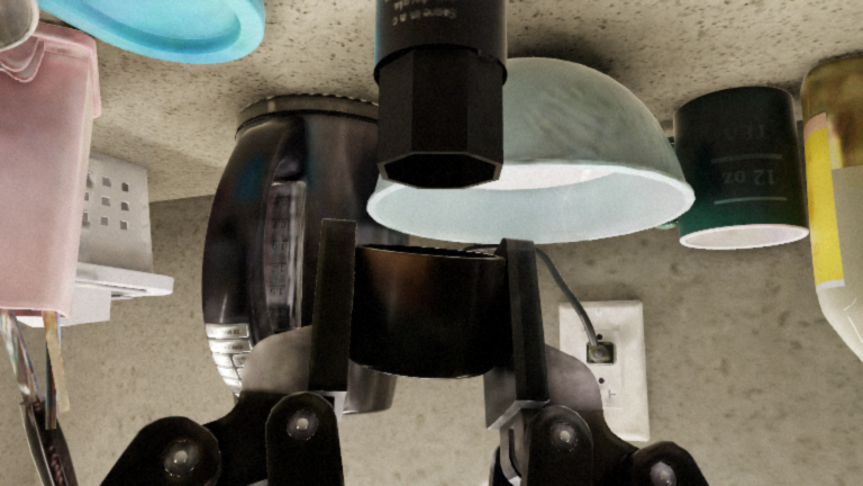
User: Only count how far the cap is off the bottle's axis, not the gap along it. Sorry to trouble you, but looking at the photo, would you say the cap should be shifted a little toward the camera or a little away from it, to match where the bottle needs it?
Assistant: toward
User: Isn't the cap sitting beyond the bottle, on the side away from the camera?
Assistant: Yes
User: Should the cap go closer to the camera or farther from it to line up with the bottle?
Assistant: Closer
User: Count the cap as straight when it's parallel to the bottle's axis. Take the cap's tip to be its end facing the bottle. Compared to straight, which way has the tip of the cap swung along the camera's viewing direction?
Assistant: Toward the camera
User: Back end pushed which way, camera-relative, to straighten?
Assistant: Toward the camera.
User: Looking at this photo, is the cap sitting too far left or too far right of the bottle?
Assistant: It's sitting too far left.
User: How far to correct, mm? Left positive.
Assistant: -2.1 mm
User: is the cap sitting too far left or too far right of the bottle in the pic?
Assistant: too far left
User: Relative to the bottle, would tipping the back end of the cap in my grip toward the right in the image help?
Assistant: Yes
